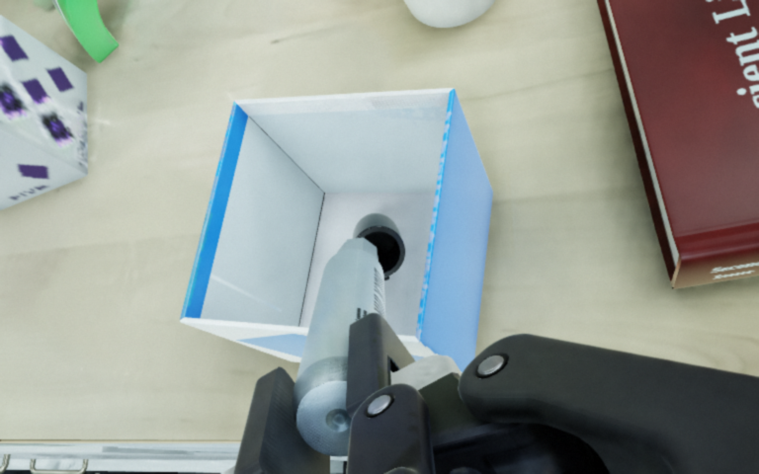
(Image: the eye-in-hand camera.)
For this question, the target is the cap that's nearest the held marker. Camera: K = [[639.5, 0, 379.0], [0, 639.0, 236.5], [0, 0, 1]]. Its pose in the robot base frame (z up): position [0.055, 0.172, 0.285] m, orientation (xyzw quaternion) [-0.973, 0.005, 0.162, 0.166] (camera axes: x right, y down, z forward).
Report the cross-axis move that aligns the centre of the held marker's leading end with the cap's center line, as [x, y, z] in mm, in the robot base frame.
[7.6, -1.5, -4.2]

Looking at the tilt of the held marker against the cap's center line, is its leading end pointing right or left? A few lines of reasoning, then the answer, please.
Leading end at (357, 257)
50 mm back along its center line: (353, 304)
If it were straight, that would be at (358, 298)
The difference has a component of 5.3 px left
At about 3.26 px/mm, that's 5.3 / 3.26 = 1.6 mm
Its back end leans asin(1.6 / 50) = 2° that way, so its leading end points right
So: right

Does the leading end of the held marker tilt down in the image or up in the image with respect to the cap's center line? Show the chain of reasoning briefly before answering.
Leading end at (357, 257)
50 mm back along its center line: (353, 304)
If it were straight, that would be at (358, 298)
The difference has a component of 6.1 px down in the image
At about 3.11 px/mm, that's 6.1 / 3.11 = 2.0 mm
Its back end leans asin(2.0 / 50) = 2° that way, so its leading end points up in the image
So: up

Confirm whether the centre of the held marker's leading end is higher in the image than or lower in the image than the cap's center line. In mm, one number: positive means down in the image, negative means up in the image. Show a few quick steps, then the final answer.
Leading end at (357, 257), cap at (378, 252)
Gap along the axis ≈ 17.0 mm
Pushed straight in, it lands at (357, 247)
Its miss has a component of 5.8 px up in the image
Scale that way ≈ 2.37 px/mm
Offset = 5.8 / 2.37 = 2.4 mm
So: -2.4

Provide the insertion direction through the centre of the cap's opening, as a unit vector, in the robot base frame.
[-0.33, 0.52, -0.79]

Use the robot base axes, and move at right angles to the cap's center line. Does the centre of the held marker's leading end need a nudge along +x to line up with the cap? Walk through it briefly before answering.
Move right ≈ 8.5 mm, along [0.94, 0.06, -0.34]
Move down in the image ≈ 2.4 mm, along [-0.13, -0.85, -0.51]
x: 8.5 × 0.94 + 2.4 × -0.13 = 7.7 mm
So: yes

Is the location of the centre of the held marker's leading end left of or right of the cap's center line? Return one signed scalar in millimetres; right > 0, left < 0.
-8.5
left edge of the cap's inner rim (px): (356, 252)
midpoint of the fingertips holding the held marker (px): (343, 380)
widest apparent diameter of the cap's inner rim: 43 px
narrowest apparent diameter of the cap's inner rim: 42 px
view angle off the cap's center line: 14 degrees
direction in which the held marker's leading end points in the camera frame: [0.00, -0.26, 0.97]
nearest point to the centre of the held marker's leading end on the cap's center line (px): (380, 263)
